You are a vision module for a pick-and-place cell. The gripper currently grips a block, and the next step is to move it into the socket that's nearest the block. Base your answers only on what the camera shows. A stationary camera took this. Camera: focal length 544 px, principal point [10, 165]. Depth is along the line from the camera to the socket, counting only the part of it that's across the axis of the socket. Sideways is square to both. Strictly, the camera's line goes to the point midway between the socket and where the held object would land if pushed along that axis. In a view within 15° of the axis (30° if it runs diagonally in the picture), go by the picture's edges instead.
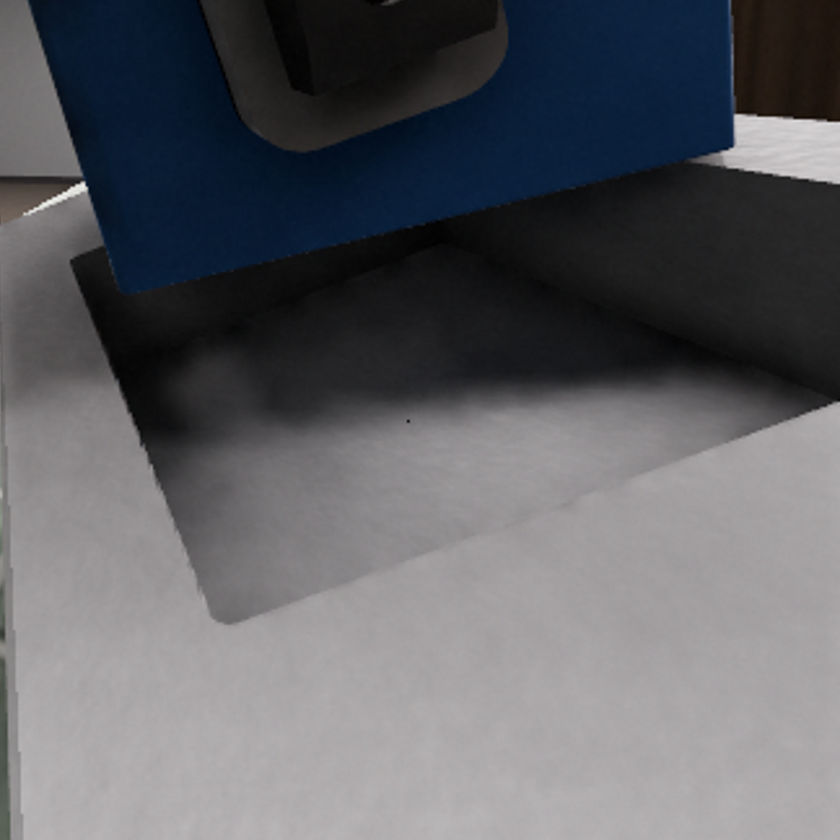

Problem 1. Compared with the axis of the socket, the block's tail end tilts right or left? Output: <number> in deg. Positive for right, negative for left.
+4
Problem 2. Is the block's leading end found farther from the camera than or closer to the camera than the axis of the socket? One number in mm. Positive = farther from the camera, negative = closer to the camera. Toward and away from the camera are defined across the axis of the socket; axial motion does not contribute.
+28
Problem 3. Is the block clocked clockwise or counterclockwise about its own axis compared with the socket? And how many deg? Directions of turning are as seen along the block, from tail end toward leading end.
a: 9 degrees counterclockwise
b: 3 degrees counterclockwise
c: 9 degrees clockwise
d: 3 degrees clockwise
c
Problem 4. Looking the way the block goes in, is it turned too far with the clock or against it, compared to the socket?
With it
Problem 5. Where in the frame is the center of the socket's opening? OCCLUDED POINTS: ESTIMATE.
[359, 256]
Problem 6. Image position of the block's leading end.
[291, 158]
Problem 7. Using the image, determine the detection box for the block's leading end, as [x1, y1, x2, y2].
[98, 78, 746, 298]
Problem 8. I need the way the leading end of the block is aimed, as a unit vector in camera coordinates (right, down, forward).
[0.32, 0.92, 0.22]
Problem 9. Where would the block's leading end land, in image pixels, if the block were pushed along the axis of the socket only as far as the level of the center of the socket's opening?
[298, 178]
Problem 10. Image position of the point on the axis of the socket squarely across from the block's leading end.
[351, 228]
